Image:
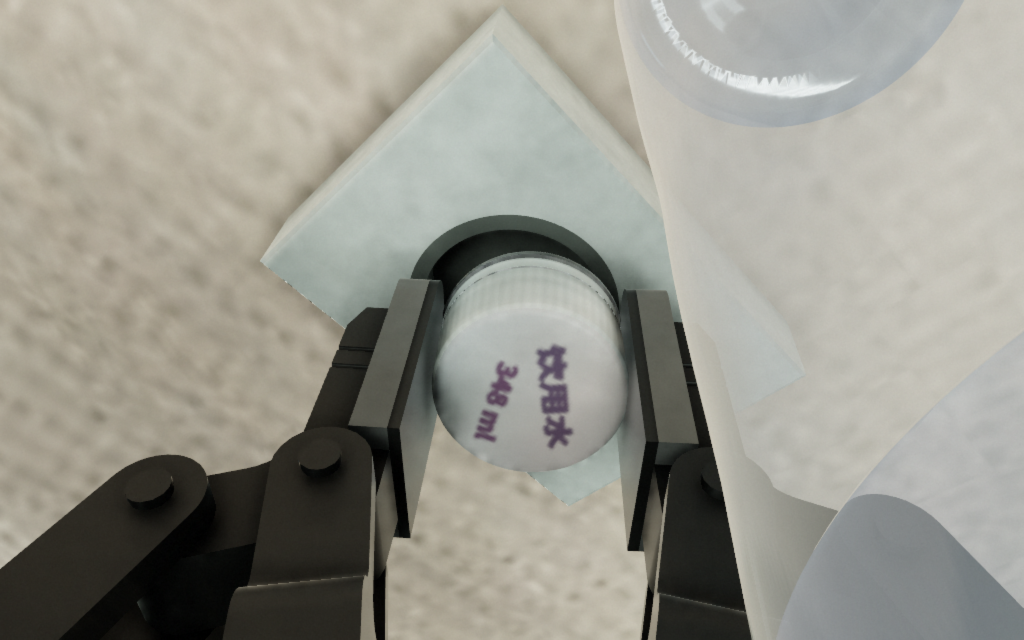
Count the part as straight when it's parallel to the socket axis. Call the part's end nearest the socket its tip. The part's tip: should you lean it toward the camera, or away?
toward
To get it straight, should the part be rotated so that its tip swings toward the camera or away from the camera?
Toward the camera
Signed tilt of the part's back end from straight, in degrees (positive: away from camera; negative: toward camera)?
-9°
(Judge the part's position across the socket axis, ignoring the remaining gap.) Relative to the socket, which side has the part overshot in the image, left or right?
Right
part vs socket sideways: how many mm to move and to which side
4 mm, left
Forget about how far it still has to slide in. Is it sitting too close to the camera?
Yes
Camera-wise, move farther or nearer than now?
Farther
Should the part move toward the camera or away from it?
away
